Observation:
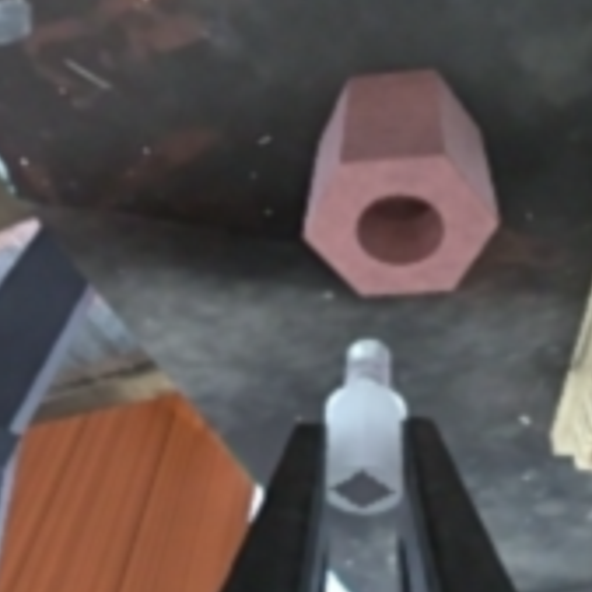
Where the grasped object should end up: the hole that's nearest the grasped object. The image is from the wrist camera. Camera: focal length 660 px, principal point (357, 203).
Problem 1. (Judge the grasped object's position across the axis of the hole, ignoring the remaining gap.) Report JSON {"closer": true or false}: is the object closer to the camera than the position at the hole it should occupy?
{"closer": false}
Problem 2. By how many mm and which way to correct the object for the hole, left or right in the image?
5.4 mm right
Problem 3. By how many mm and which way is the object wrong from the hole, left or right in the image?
5.4 mm left
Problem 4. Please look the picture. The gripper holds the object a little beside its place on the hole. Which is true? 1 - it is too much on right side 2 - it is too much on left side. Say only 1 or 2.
2
